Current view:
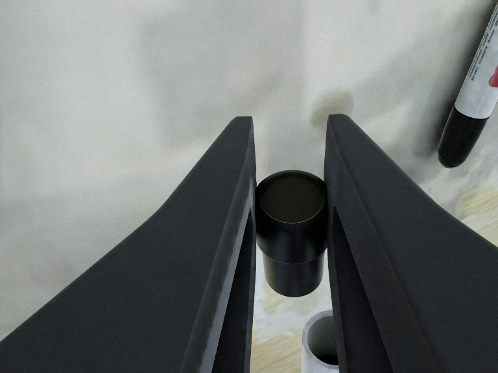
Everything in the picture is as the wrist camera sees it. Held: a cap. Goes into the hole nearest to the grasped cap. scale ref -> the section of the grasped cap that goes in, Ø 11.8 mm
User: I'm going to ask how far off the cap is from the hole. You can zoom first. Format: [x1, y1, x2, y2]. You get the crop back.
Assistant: [130, 73, 430, 373]
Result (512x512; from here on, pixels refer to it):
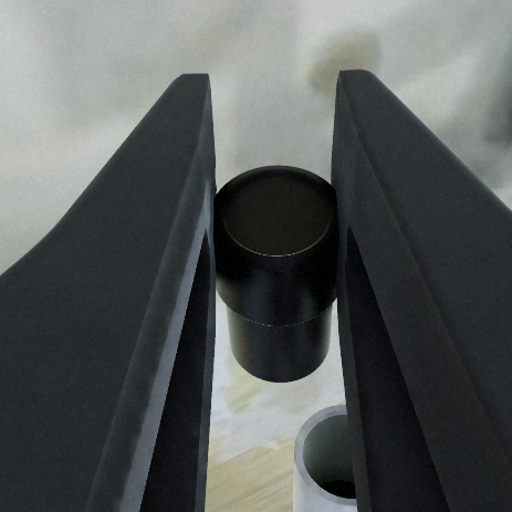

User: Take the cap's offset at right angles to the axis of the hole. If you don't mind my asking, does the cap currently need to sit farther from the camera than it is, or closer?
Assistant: closer

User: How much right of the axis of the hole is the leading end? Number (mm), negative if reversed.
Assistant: -9

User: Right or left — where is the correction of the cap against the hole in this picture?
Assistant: Right

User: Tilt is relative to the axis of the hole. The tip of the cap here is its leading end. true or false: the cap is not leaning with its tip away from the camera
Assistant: false
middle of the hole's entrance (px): [350, 452]
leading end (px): [279, 340]
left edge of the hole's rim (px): [301, 448]
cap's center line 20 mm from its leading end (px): [277, 236]
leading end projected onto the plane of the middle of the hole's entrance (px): [280, 414]
